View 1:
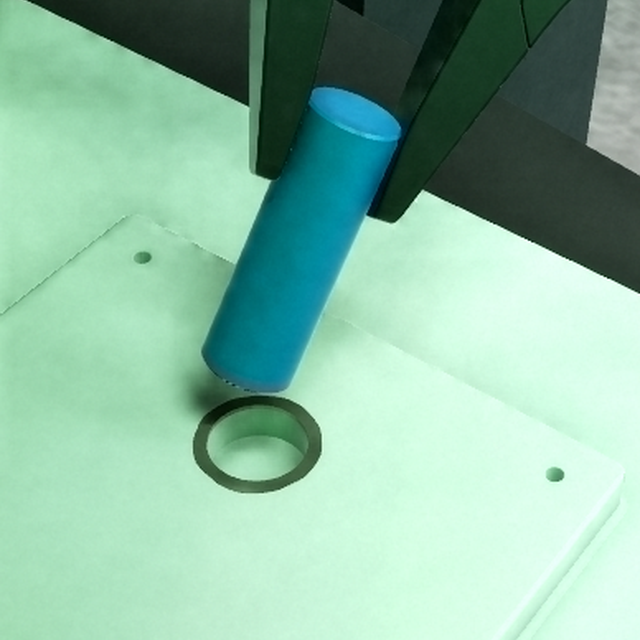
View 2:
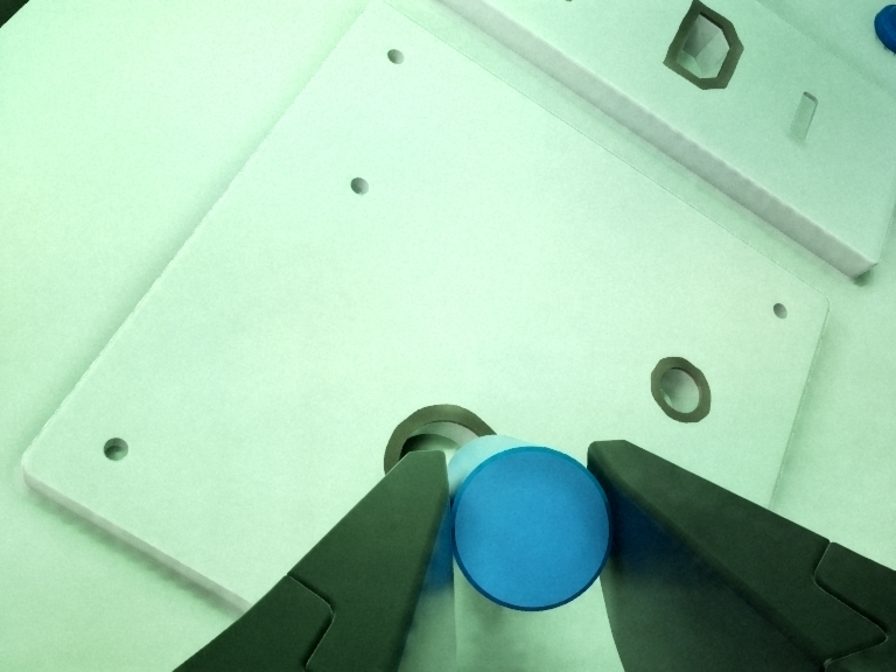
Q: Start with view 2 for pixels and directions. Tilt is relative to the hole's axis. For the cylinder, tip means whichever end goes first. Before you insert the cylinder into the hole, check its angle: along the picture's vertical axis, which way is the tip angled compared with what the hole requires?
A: Up
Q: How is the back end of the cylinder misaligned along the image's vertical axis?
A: Tilted down
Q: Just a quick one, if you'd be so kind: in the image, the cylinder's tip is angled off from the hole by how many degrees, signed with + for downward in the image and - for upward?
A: -18°
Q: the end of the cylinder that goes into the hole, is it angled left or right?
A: right
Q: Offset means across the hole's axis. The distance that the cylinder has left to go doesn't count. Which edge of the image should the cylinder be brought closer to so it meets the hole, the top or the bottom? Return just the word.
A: top
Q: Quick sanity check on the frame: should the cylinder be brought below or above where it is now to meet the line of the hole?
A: Above
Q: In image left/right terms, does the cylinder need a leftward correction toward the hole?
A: Yes
